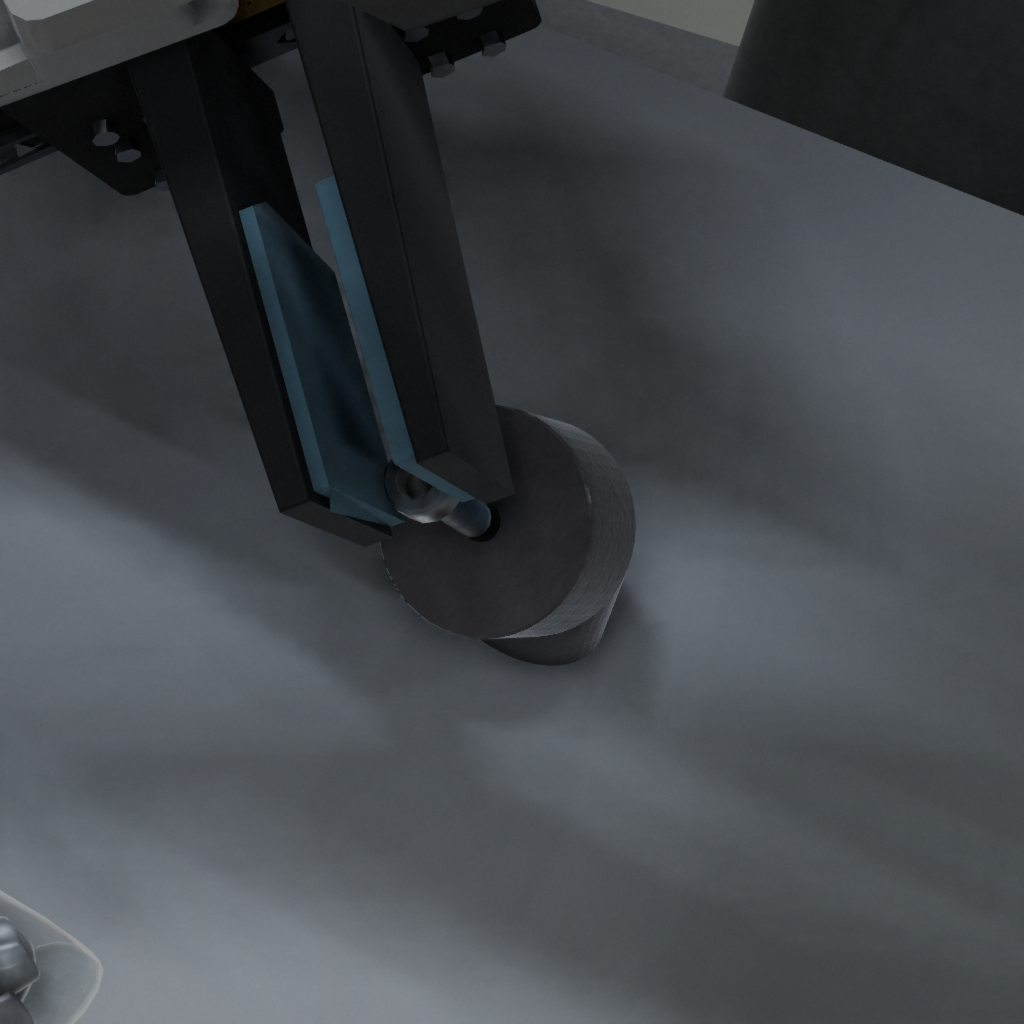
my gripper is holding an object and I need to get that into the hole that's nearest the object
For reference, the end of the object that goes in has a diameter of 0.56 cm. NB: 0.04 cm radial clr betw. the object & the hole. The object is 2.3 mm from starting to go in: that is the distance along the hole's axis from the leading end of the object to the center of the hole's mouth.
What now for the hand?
Tilt the object's back end 10° down in the image and 6° farther from the camera, pivoting on its leading end. Then guide it straight in.
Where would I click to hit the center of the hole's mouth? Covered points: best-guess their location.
[481, 521]
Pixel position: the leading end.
[474, 519]
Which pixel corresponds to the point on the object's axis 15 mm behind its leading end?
[441, 496]
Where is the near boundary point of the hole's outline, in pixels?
[500, 523]
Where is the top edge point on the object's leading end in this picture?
[477, 501]
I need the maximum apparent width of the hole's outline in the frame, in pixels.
42
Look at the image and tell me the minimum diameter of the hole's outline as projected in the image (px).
38
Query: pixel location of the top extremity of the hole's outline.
[483, 499]
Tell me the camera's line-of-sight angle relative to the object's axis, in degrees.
22
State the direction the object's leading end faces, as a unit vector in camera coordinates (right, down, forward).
[0.28, 0.21, 0.94]
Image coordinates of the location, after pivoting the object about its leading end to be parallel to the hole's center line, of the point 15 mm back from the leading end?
[429, 514]
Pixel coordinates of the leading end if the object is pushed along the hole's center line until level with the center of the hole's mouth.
[480, 520]
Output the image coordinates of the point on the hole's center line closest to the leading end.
[474, 520]
